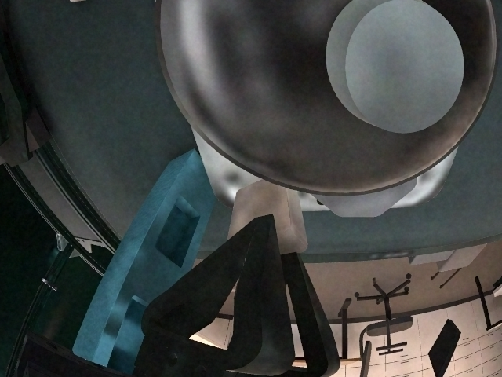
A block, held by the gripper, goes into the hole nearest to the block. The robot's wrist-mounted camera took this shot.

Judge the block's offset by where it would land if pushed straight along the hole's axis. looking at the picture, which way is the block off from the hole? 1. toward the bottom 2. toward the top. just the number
1
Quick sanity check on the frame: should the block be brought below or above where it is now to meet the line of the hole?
Above
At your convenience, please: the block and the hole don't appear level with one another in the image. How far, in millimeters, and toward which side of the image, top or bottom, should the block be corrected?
Toward the top, 7 mm
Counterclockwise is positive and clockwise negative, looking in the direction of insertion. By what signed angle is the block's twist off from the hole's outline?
+2°
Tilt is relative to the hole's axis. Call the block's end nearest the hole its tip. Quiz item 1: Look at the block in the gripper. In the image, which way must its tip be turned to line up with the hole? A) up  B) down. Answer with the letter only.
A
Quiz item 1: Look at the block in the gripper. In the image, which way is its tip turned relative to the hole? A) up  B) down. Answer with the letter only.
B
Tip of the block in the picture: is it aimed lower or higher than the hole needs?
lower
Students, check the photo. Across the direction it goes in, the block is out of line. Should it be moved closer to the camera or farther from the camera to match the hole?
Closer
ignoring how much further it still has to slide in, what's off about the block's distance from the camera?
it's too far
